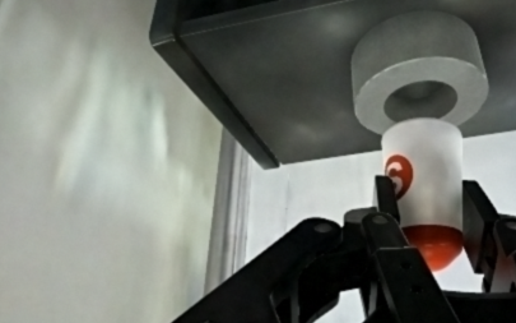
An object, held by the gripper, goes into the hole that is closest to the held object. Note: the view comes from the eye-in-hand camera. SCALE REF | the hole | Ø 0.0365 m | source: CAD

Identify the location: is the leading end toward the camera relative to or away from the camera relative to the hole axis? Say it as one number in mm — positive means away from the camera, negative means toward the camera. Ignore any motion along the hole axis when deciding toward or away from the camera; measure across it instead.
-8.7
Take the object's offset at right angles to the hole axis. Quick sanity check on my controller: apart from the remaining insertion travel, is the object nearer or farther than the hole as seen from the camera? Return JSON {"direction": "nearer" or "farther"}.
{"direction": "nearer"}
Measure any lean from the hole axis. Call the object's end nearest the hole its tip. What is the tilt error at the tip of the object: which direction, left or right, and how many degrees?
Right, 5°
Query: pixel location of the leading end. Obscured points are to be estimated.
(420, 137)
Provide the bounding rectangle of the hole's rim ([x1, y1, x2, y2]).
[383, 80, 457, 124]
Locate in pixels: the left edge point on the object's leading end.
(382, 140)
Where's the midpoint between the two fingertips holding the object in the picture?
(421, 197)
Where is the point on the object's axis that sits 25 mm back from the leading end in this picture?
(423, 188)
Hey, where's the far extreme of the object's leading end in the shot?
(423, 155)
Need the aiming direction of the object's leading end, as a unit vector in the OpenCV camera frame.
[0.03, -0.90, 0.43]
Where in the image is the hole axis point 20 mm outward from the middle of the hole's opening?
(425, 138)
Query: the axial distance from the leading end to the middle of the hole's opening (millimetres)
23.7
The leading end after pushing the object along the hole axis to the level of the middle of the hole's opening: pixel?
(414, 95)
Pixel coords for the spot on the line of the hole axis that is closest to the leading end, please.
(426, 145)
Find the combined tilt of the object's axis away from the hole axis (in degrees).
5
